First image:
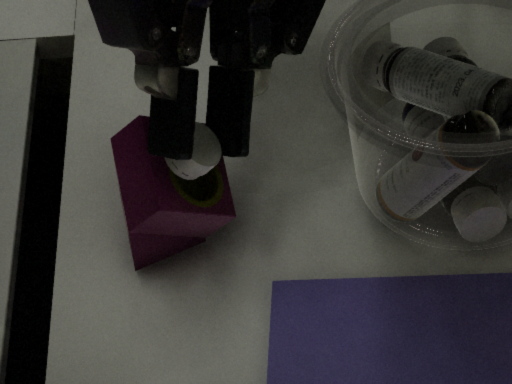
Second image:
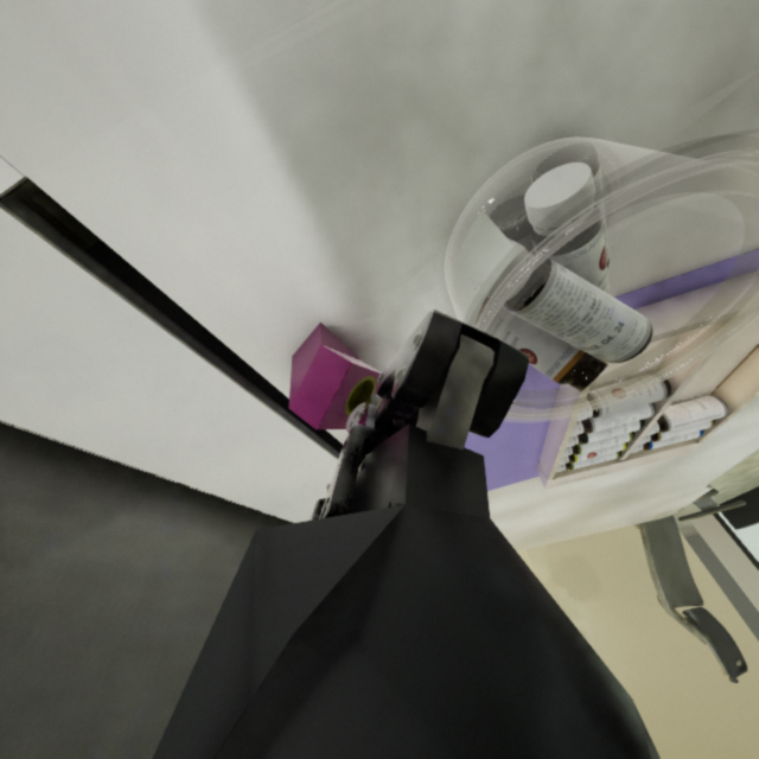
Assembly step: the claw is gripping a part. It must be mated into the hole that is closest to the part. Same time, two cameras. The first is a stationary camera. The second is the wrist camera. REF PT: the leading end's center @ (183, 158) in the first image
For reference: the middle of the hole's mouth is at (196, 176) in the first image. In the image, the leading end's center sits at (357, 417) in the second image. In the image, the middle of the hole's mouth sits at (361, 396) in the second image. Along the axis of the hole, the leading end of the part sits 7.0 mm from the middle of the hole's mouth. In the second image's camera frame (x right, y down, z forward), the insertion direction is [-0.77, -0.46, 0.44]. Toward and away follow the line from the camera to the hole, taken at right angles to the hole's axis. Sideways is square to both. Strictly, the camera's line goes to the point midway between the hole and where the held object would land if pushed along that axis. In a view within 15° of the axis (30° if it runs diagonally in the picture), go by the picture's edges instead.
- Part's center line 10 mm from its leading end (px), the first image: (196, 147)
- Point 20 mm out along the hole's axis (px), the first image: (223, 156)
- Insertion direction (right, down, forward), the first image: [-0.60, 0.41, 0.69]
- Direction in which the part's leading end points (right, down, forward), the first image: [-0.61, 0.43, 0.67]
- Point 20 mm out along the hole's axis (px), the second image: (386, 413)
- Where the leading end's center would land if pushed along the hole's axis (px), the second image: (349, 411)
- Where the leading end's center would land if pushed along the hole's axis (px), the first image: (173, 165)
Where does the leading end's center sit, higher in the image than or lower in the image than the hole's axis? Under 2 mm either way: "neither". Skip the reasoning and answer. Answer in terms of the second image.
Lower
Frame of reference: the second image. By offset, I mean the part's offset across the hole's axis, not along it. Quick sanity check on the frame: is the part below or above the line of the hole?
Below
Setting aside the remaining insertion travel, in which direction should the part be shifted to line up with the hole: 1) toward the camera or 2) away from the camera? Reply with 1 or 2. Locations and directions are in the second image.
2
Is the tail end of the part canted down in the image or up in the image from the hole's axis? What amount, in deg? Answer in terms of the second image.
Up, 1 degree
